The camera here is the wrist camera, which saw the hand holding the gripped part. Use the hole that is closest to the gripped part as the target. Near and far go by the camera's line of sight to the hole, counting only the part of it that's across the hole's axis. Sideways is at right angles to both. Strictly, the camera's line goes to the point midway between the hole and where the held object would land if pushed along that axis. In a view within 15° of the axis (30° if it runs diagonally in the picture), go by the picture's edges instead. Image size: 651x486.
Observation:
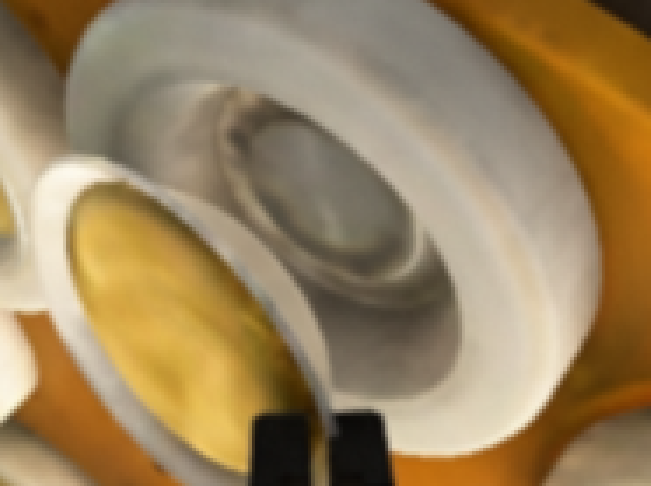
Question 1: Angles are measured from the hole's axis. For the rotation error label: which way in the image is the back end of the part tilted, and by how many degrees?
Left, 8°

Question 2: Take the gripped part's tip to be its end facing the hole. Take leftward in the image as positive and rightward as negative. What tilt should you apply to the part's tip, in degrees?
8°

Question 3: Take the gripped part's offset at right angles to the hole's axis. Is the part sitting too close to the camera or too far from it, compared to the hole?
Too far
